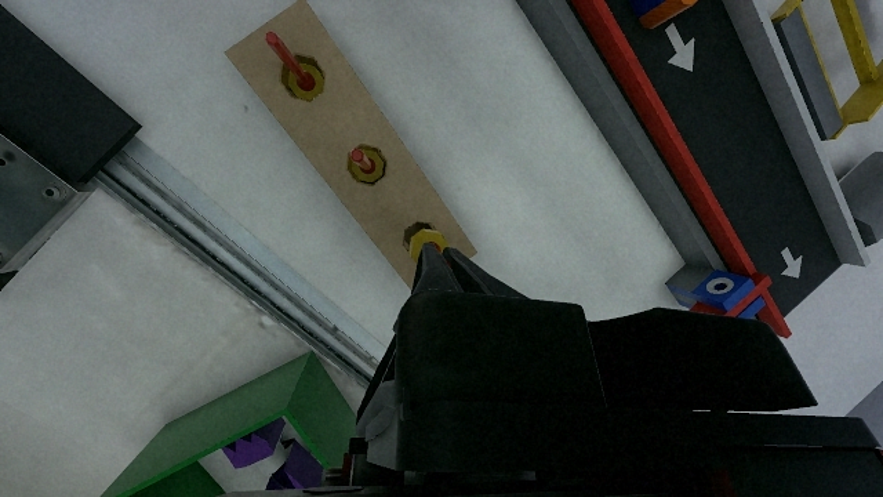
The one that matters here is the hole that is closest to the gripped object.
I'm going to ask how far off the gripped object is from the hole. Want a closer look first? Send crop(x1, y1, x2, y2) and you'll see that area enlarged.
crop(360, 170, 500, 310)
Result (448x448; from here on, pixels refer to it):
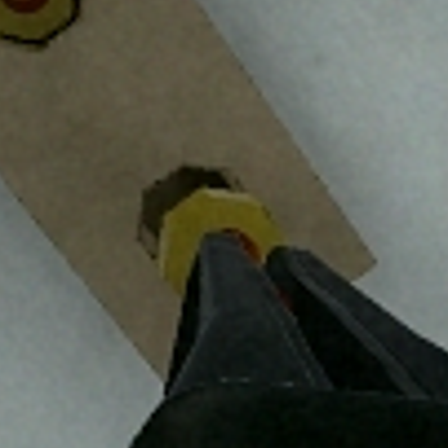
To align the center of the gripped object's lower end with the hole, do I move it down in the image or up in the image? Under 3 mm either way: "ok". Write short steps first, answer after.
Leading end at (203, 229), hole at (197, 222)
Gap along the axis ≈ 17.6 mm
Pushed straight in, it lands at (193, 215)
Its miss has a component of 7.8 px up in the image
Scale that way ≈ 4.42 px/mm
Offset = 7.8 / 4.42 = 1.8 mm
So: ok
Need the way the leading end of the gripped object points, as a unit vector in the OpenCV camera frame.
[-0.20, -0.20, 0.96]
